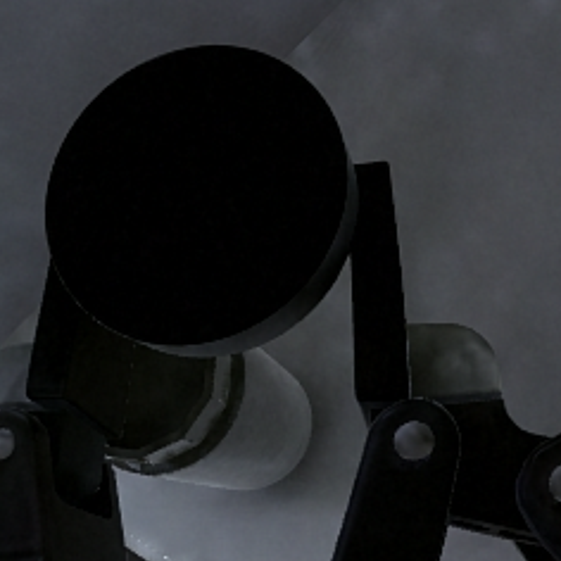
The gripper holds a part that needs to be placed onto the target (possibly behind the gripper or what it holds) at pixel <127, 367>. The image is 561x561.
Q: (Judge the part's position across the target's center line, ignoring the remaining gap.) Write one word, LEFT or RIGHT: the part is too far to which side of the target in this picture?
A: RIGHT

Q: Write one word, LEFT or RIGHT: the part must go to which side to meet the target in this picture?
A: LEFT

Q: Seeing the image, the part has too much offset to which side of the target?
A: The right

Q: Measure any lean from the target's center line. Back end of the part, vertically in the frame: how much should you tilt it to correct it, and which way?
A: 4.7°, up

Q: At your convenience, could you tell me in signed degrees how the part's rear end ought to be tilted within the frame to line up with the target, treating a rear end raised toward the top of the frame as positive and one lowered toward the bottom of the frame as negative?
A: +4.7°

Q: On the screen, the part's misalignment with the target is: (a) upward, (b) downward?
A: (a) upward

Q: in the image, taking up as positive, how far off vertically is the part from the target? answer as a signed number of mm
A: +14 mm

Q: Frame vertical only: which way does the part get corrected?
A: Toward the bottom
